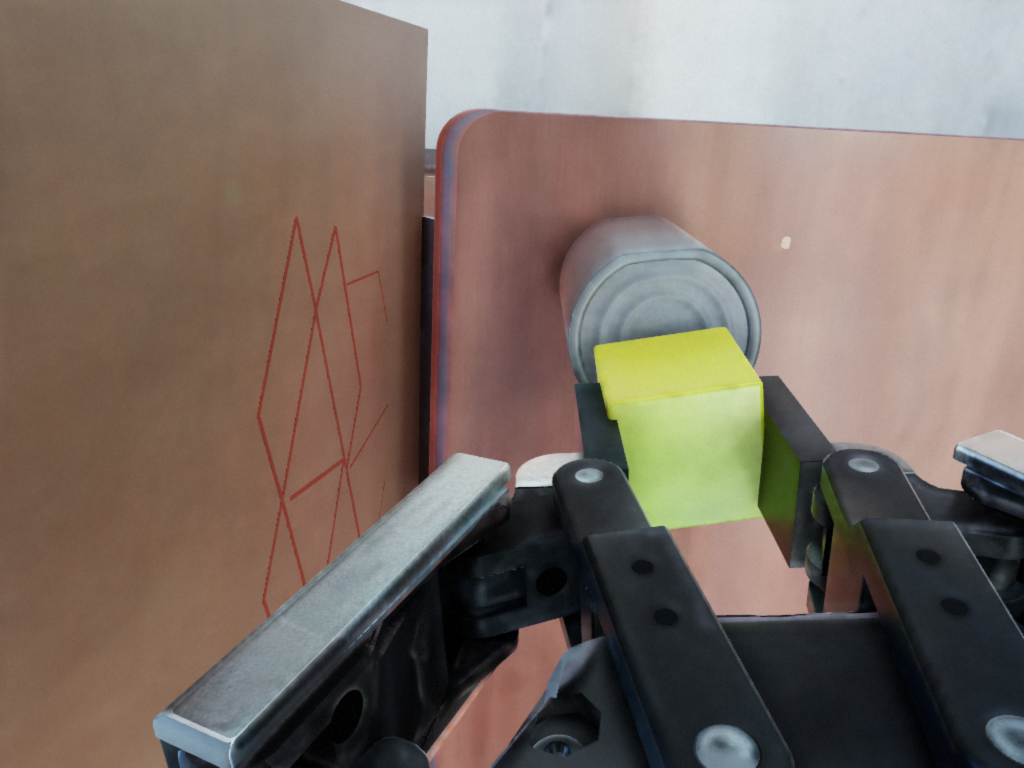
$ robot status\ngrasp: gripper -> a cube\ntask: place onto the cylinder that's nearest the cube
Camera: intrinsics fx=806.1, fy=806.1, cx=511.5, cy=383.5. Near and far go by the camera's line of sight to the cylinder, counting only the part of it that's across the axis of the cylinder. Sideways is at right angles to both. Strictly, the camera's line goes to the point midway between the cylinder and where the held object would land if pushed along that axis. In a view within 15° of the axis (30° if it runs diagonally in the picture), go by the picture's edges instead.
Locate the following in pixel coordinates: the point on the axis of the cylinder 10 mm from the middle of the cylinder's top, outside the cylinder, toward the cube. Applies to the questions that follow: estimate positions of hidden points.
(671, 351)
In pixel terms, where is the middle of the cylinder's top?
(664, 338)
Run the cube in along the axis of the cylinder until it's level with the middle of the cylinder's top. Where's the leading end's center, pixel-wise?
(661, 390)
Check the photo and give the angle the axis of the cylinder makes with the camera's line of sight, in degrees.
18
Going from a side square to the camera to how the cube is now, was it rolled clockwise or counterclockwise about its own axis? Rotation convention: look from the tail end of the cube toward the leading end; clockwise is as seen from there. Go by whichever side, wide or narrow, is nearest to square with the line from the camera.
clockwise
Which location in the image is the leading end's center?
(664, 396)
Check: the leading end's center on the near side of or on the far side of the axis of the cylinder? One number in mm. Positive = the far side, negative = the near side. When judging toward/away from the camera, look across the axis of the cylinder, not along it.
11
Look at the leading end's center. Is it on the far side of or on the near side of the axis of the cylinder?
far side
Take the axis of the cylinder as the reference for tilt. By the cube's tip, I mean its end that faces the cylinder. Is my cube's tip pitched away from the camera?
No.
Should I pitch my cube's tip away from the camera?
Yes.
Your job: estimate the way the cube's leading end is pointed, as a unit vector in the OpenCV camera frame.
[0.00, -0.43, 0.90]
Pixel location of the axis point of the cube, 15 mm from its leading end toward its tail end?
(676, 428)
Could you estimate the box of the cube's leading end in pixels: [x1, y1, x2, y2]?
[592, 324, 732, 463]
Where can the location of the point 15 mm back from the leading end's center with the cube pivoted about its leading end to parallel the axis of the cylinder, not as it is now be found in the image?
(676, 420)
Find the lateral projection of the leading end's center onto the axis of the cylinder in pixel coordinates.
(667, 344)
